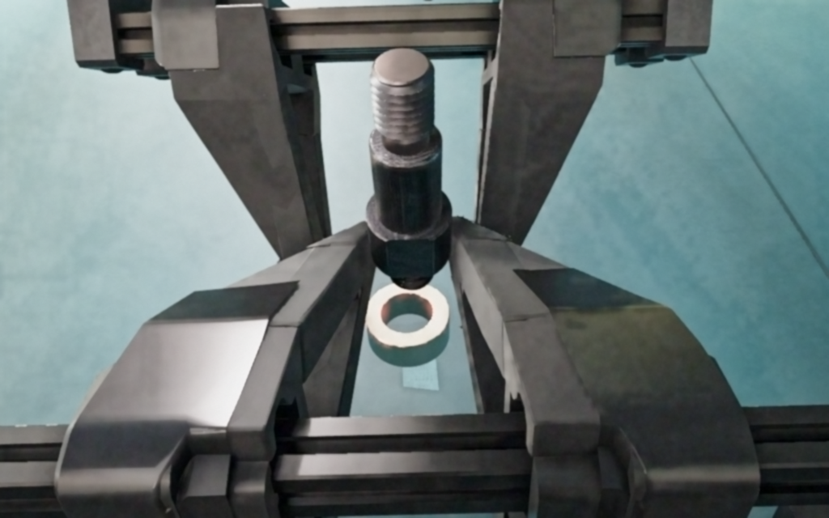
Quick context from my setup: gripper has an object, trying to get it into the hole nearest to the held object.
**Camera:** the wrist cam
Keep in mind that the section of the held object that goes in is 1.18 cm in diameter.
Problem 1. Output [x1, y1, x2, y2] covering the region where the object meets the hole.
[260, 90, 600, 430]
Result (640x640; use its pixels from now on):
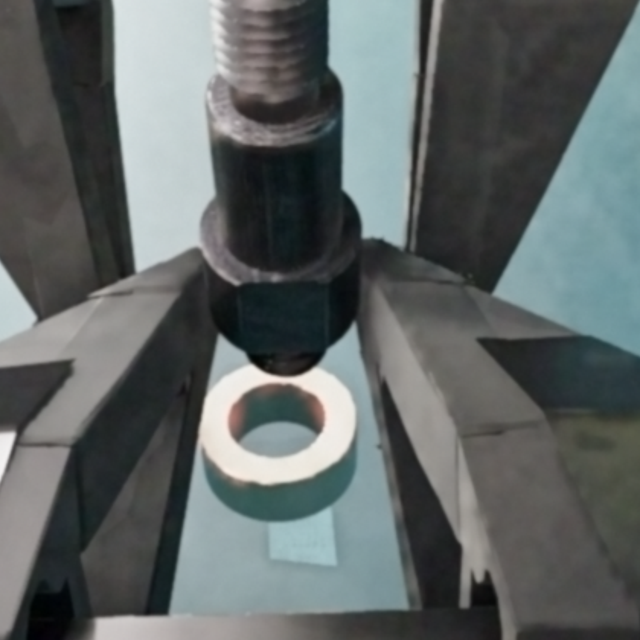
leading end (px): (284, 348)
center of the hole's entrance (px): (276, 419)
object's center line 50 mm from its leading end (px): (271, 82)
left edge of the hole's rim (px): (227, 423)
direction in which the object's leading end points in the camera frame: [0.02, 0.58, 0.81]
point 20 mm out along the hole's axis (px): (269, 330)
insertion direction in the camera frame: [0.05, 0.70, 0.71]
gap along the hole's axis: 21.7 mm
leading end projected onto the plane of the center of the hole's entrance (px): (292, 445)
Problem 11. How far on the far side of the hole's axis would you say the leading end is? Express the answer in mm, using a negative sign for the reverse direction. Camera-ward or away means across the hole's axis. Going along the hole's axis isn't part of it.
-5.5
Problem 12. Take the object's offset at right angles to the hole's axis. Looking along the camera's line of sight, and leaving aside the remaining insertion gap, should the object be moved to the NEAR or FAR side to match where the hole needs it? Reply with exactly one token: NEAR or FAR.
FAR
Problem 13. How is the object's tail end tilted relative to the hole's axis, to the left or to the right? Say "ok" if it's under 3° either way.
ok
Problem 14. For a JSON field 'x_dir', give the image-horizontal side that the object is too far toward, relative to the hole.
right
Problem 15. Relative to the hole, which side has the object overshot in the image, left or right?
Right
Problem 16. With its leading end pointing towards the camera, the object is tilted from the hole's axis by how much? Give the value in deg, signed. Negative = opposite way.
-9
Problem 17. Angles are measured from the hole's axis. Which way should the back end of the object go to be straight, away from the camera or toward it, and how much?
Away from the camera, 9 degrees.
